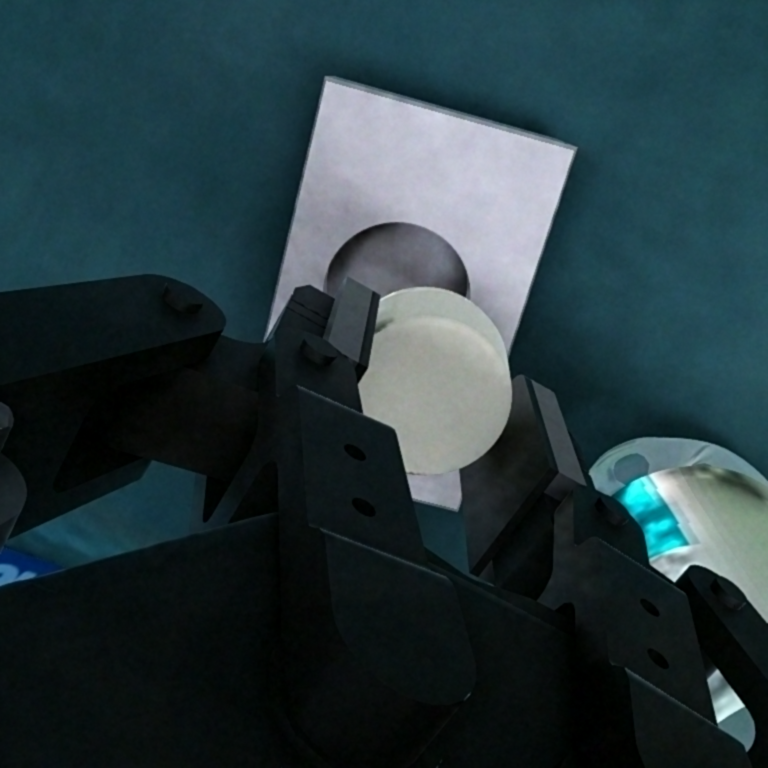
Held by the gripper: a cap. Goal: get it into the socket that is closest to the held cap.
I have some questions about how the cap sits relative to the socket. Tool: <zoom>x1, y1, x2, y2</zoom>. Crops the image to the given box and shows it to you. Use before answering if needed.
<zoom>240, 160, 550, 470</zoom>
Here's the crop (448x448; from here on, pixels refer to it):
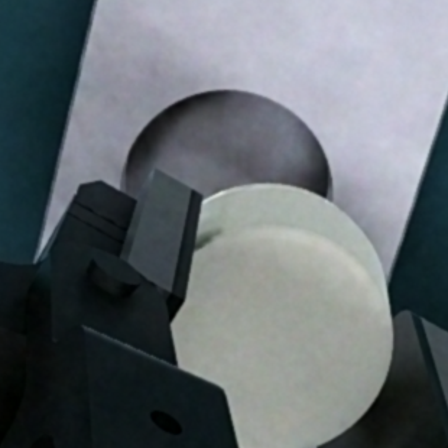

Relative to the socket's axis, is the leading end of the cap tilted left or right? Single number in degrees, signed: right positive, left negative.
0

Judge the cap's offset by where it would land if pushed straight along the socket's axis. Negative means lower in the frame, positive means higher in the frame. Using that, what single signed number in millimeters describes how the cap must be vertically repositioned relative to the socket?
+4.9 mm

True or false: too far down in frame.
True

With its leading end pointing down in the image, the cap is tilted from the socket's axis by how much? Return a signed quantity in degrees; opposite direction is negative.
-3

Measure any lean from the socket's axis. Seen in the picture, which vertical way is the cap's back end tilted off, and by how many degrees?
Down, 3°

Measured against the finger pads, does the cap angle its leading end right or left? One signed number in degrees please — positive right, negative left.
0

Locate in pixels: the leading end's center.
(265, 291)

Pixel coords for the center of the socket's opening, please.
(226, 197)

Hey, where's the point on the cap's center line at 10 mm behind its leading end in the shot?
(266, 320)

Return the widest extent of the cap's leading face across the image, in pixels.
227

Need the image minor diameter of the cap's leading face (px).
211

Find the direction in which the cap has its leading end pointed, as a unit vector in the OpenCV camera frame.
[0.03, -0.38, 0.93]

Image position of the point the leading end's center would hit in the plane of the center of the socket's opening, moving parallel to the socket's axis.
(260, 227)

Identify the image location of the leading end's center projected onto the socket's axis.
(224, 255)
